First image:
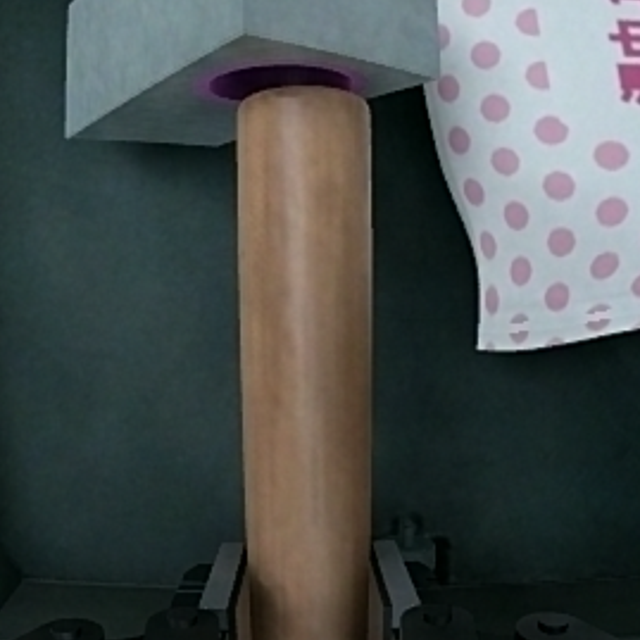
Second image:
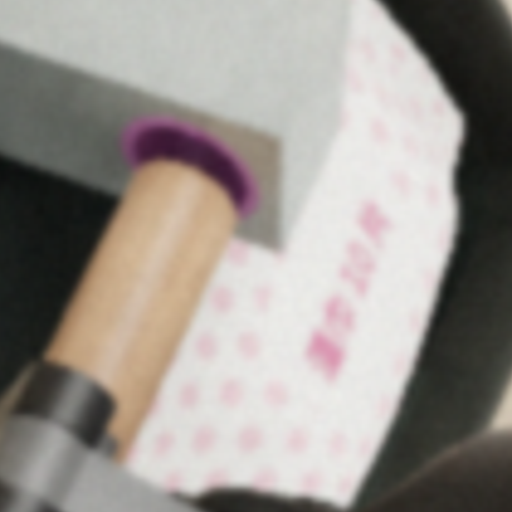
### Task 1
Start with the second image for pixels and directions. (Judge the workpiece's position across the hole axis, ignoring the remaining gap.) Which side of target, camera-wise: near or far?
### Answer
Far.
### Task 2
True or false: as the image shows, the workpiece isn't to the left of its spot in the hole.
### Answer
True
